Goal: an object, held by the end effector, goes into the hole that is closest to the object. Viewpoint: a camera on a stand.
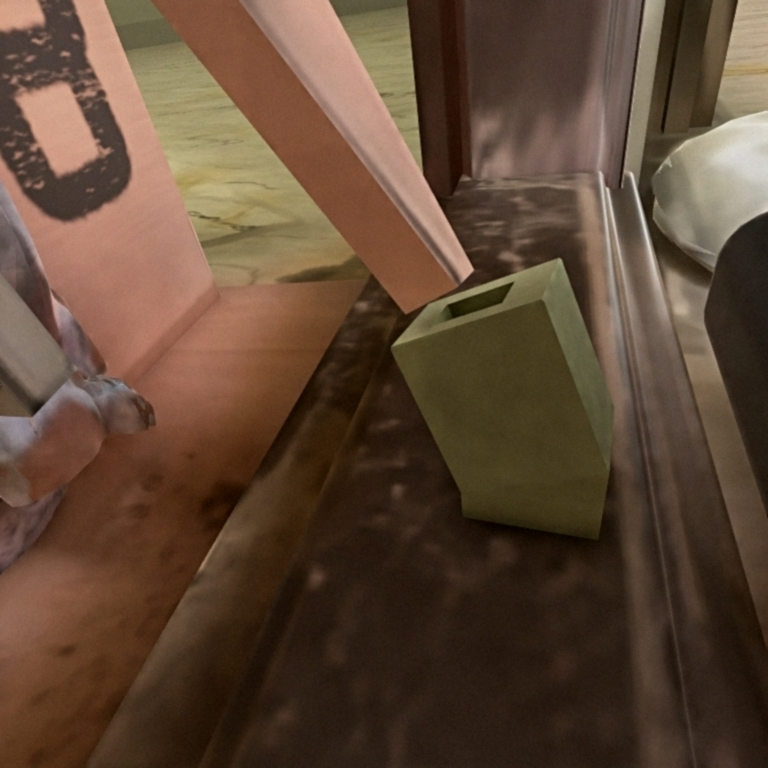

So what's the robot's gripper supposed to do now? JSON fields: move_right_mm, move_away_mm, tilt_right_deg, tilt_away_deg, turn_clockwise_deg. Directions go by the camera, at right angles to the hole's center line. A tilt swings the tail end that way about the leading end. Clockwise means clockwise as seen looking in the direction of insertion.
{"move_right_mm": 6.0, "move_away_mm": -0.4, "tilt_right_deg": 10, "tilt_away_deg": -3, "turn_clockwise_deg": -14}
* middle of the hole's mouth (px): [472, 303]
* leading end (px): [438, 293]
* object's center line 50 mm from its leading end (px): [308, 95]
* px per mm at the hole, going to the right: 4.4
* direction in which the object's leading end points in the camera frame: [0.57, 0.79, 0.22]
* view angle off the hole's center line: 76°
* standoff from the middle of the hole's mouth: 5 mm
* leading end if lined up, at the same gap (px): [463, 282]
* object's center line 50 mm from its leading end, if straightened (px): [340, 69]
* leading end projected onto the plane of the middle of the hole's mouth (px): [448, 314]
